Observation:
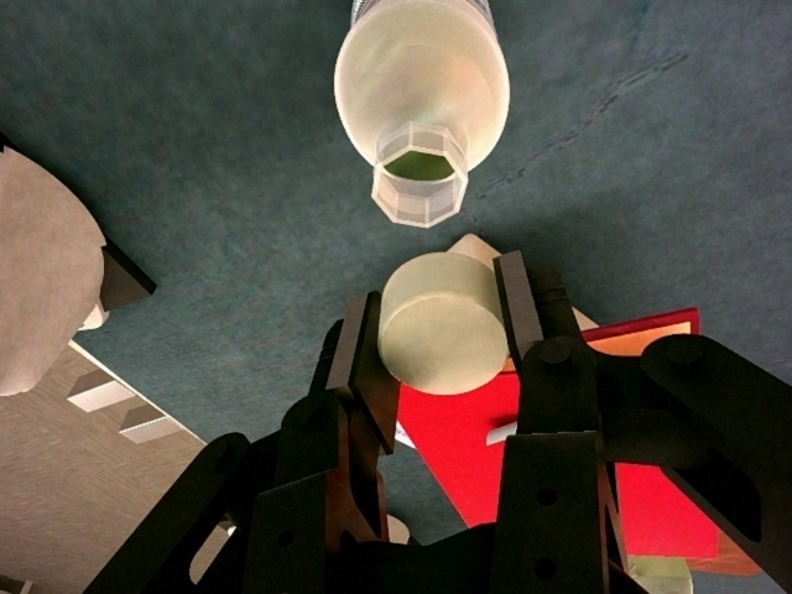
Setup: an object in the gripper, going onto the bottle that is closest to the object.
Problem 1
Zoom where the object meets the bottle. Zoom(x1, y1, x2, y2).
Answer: zoom(190, 40, 590, 440)
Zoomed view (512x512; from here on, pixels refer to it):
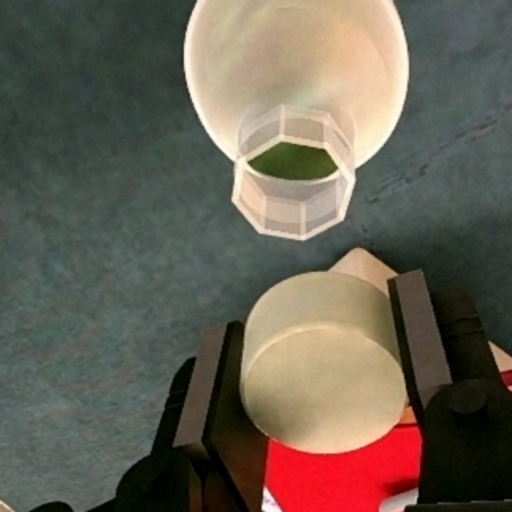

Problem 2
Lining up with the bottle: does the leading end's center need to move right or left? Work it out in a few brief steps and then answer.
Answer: Leading end at (323, 340), bottle at (292, 191)
Gap along the axis ≈ 26.6 mm
Pushed straight on, it lands at (321, 257)
Its miss has a component of 29.5 px right
Scale that way ≈ 4.61 px/mm
Offset = 29.5 / 4.61 = 6.4 mm
Answer: left

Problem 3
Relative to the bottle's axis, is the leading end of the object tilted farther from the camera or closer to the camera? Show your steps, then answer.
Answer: If it were straight, the object would be seen about 45° from end-on
It's seen about 35° from end-on
Its tail end leans 45 - 35 = 10° closer to the camera, so its leading end points farther from the camera
Answer: farther

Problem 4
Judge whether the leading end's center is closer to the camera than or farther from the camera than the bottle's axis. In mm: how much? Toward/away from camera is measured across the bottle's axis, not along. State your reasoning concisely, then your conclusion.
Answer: Leading end at (323, 340), bottle at (292, 191)
Gap along the axis ≈ 26.6 mm
Pushed straight on, it lands at (321, 257)
Its miss has a component of 66.9 px farther from the camera
Scale that way ≈ 3.77 px/mm
Offset = 66.9 / 3.77 = 17.7 mm
Answer: farther, 17.7 mm
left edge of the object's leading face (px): (244, 340)
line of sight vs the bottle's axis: 33°
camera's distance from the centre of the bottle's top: 14.7 cm
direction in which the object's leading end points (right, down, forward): [0.06, -0.55, 0.83]
